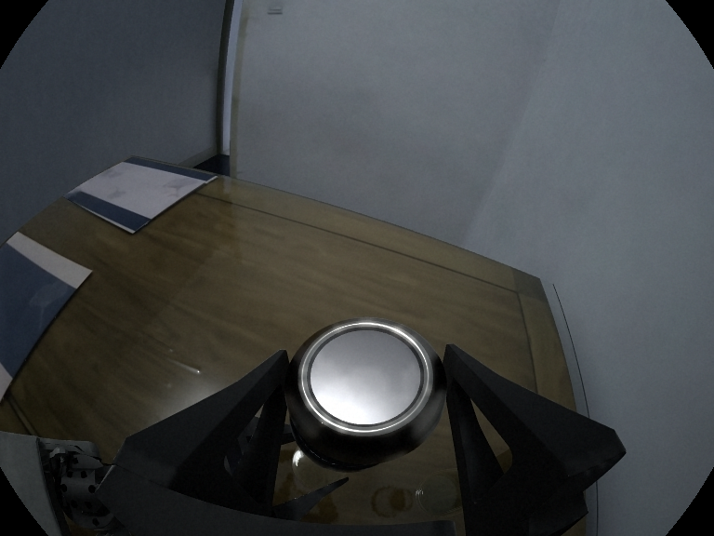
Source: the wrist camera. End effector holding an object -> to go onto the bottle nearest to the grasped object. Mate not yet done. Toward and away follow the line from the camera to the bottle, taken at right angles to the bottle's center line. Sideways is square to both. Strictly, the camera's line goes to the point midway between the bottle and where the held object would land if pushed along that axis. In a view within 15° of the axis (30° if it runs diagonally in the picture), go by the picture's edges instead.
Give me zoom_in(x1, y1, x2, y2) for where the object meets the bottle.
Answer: zoom_in(260, 276, 520, 536)
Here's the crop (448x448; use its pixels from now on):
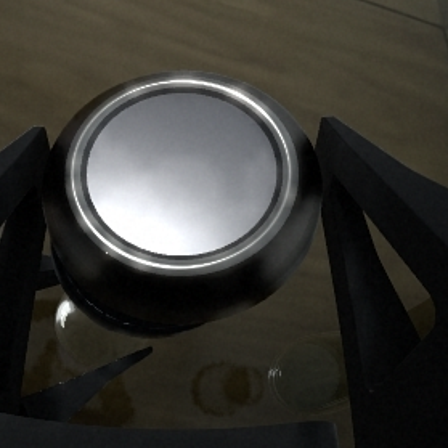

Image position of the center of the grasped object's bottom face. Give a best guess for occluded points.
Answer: (182, 191)

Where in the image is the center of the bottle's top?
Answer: (155, 234)

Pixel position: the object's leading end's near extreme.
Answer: (114, 310)

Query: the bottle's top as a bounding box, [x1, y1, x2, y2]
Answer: [50, 146, 254, 333]

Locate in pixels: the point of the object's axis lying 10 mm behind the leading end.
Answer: (181, 171)

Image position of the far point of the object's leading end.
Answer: (232, 94)

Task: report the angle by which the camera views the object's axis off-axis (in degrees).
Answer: 26.8

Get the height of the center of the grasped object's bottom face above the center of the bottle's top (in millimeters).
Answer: 31.3

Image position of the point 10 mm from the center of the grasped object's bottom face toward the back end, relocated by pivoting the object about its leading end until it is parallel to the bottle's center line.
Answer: (192, 173)

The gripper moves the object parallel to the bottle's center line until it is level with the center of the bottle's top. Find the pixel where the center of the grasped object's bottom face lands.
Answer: (157, 234)

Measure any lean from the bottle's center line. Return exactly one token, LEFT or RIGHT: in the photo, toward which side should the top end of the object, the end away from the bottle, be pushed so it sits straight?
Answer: RIGHT

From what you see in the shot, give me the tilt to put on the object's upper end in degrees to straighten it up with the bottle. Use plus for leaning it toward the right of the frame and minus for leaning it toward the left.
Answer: 13.0°

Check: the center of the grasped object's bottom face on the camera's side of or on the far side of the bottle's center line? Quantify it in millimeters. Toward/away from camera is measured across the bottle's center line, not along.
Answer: 0.3 mm to the far side
